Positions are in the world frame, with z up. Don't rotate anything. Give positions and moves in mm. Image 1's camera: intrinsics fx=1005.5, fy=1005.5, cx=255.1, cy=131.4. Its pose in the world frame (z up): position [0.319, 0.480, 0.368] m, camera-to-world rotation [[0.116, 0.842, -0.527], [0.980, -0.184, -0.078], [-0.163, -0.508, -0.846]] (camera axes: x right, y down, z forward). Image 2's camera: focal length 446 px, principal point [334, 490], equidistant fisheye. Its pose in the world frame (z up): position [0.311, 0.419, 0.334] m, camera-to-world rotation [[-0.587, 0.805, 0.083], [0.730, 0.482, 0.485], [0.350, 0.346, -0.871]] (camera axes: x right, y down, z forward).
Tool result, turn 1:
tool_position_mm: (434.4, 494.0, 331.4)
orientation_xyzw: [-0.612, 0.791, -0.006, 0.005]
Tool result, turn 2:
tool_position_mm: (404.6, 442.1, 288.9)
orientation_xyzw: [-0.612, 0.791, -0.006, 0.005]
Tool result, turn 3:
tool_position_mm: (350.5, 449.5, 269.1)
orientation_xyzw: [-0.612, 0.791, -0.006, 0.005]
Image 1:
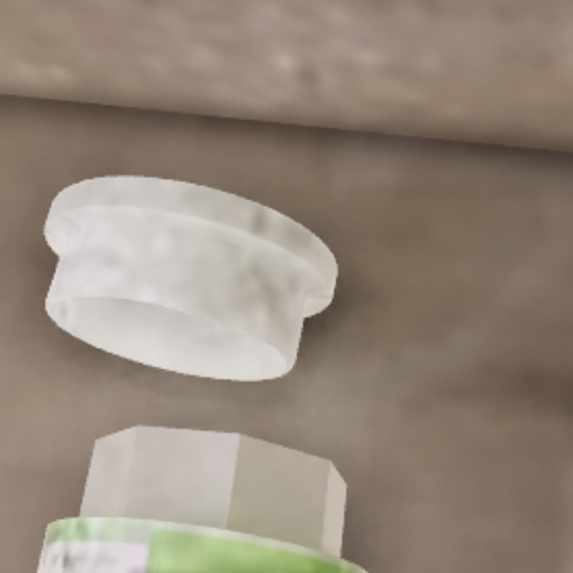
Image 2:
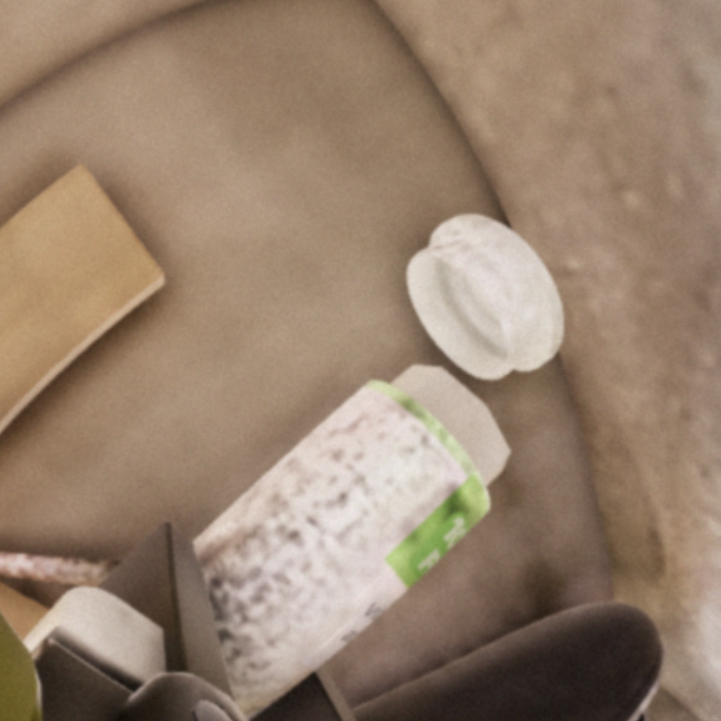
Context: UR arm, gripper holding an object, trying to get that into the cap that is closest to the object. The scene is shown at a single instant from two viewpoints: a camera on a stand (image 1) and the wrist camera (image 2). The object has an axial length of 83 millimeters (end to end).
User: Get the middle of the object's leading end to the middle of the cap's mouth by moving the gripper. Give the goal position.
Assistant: (333.7, 443.1, 258.8)

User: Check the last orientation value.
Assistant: [-0.612, 0.791, -0.006, 0.005]

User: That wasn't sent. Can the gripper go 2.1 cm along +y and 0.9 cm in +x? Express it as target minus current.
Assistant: (9.0, 21.0, 0.0)

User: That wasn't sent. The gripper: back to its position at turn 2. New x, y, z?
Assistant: (404.6, 442.1, 288.9)
